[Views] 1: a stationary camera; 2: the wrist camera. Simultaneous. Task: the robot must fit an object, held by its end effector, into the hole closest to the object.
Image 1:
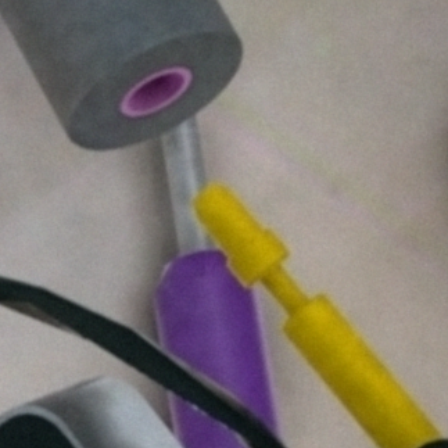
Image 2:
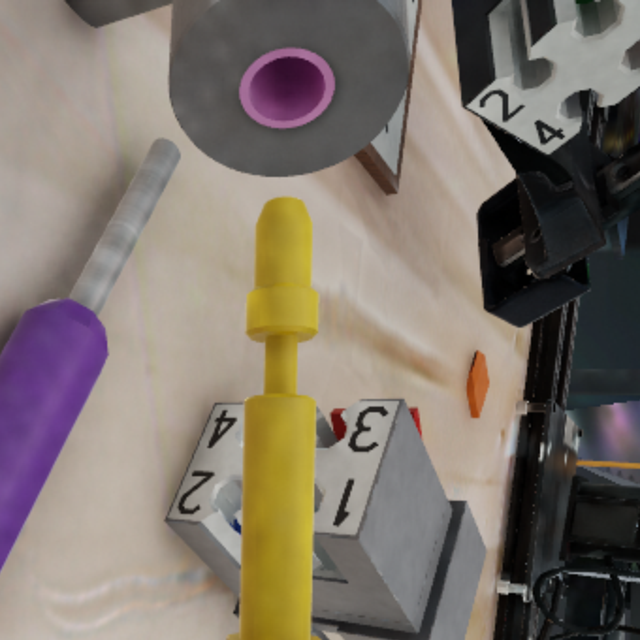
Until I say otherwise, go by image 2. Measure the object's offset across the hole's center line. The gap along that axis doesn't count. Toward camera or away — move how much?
1.7 mm away from the camera.
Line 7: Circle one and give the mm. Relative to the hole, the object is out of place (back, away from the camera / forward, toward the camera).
Forward, toward the camera, 1.7 mm
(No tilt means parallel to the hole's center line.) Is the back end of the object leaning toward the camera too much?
No
